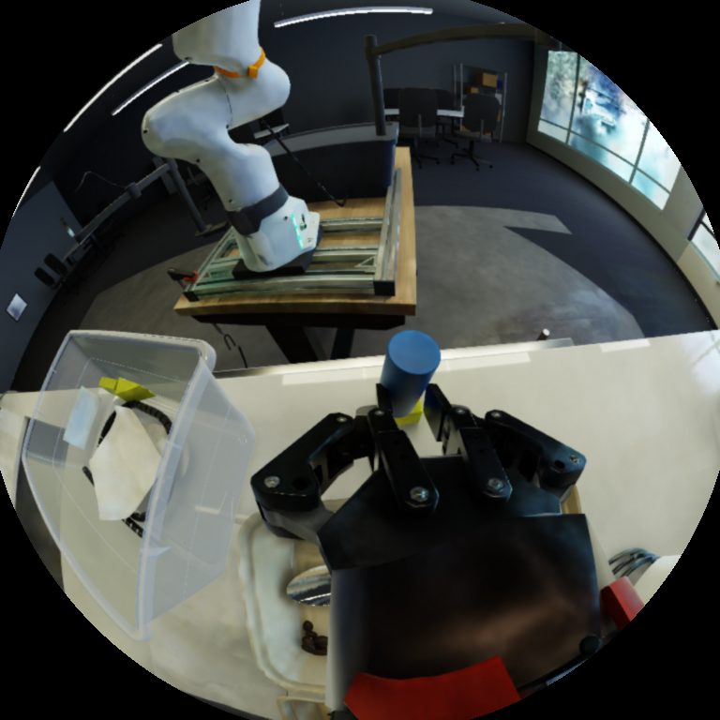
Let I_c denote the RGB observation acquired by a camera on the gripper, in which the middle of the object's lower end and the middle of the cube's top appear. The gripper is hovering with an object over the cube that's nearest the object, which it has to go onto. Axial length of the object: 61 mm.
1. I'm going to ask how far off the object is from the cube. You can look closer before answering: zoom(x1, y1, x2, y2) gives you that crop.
zoom(320, 330, 460, 470)
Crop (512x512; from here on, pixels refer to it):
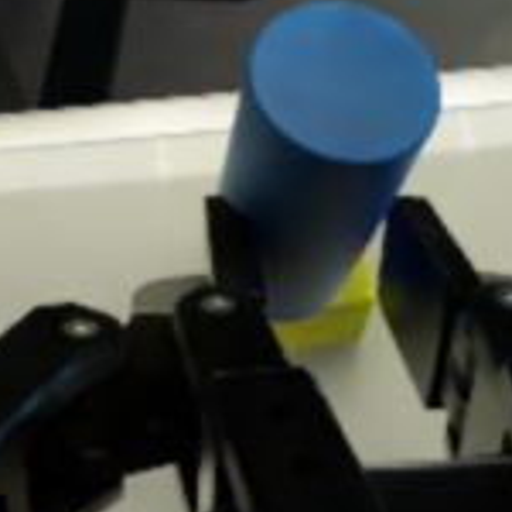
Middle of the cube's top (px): (298, 248)
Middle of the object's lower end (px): (278, 253)
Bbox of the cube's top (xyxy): [223, 178, 377, 322]
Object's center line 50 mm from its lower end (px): (335, 118)
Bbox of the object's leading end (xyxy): [204, 188, 349, 323]
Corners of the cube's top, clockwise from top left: (223, 197), (351, 178), (377, 300), (241, 322)
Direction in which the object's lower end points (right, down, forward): [-0.06, 0.55, 0.83]
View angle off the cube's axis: 22°
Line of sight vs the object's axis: 27°
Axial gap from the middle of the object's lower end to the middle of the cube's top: 6 mm
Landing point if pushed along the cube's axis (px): (278, 264)

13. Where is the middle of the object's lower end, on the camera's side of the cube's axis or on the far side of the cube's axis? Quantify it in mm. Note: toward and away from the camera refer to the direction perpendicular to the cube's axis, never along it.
Camera's side, 4 mm

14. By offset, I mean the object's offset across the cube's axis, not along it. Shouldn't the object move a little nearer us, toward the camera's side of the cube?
No

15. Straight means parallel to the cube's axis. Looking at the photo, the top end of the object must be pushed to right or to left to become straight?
left

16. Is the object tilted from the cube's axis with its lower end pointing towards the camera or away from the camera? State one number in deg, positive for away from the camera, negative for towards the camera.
-4

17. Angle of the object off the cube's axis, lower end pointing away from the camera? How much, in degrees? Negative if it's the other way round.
-4
